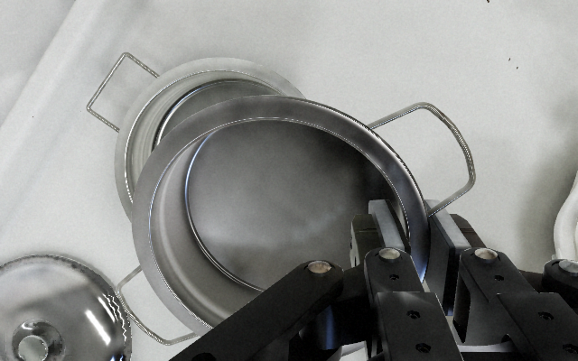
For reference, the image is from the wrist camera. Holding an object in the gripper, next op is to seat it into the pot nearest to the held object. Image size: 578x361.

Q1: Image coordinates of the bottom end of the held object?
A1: [287, 207]
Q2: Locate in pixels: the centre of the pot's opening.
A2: [220, 169]
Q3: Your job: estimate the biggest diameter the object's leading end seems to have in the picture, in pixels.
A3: 220
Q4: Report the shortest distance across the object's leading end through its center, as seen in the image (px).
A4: 197
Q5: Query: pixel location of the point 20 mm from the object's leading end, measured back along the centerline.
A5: [279, 231]
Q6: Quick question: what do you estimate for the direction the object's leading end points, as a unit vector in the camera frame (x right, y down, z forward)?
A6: [0.14, -0.37, 0.92]
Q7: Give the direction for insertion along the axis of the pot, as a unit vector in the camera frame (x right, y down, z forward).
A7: [0.06, -0.12, 0.99]
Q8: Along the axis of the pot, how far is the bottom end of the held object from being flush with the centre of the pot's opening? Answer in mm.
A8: Hard to tell when looking along the axis: probably 15 to 37 mm. A look from the side would help.
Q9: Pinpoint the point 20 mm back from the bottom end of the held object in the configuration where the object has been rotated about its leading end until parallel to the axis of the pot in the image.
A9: [284, 217]
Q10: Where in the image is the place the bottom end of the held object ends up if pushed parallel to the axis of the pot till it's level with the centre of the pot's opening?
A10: [292, 195]
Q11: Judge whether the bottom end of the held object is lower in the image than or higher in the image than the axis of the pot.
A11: Lower
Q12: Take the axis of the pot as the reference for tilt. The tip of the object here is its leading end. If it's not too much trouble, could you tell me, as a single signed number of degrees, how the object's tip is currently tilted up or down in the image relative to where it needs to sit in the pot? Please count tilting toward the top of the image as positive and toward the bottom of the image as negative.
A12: +15°
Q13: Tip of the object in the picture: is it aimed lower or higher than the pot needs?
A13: higher
